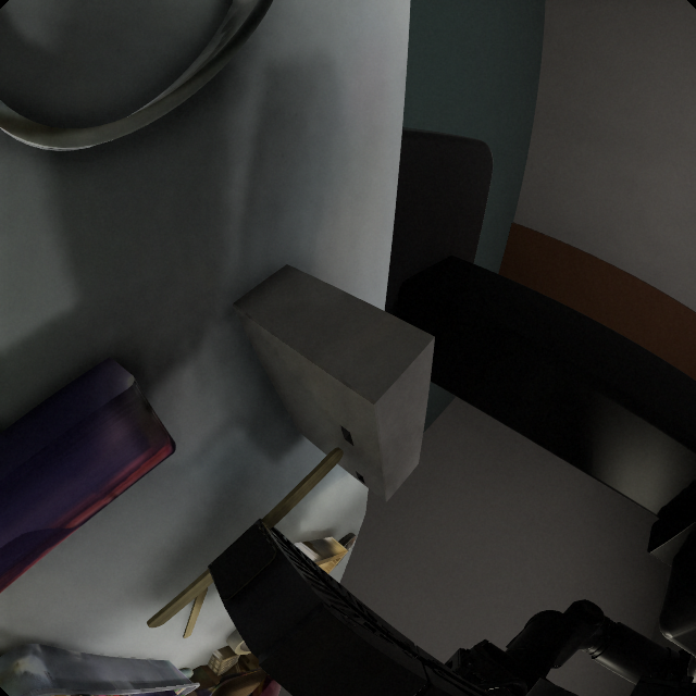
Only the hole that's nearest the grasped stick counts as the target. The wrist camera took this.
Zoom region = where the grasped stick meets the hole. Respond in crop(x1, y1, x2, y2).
crop(260, 380, 380, 500)
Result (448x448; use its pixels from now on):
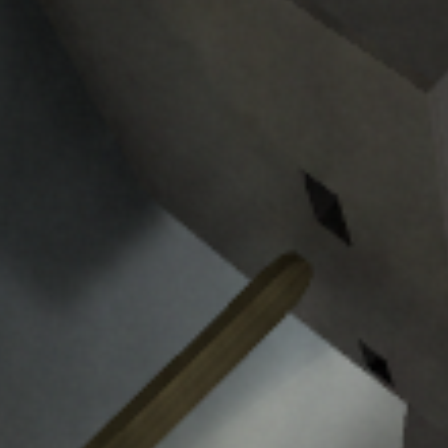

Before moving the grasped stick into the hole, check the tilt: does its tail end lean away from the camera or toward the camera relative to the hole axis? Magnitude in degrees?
0.5° away

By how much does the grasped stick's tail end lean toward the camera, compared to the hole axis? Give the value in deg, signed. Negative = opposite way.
-0.5

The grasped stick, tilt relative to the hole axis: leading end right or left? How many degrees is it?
0.5° right

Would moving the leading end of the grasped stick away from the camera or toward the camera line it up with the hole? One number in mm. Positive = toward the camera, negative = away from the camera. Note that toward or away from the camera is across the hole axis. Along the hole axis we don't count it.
5

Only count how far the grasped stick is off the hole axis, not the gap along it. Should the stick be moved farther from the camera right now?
No

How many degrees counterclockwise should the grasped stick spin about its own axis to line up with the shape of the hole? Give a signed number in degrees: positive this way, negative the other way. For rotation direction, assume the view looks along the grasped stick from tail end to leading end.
-0.5
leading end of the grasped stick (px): [305, 261]
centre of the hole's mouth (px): [327, 209]
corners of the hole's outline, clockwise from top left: [299, 167], [337, 196], [353, 248], [317, 221]
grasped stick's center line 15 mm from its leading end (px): [205, 362]
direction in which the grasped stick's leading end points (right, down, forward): [0.67, -0.62, 0.41]
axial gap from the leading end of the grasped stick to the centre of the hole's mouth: 4 mm
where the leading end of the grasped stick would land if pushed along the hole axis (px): [334, 232]
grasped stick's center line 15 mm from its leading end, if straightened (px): [206, 363]
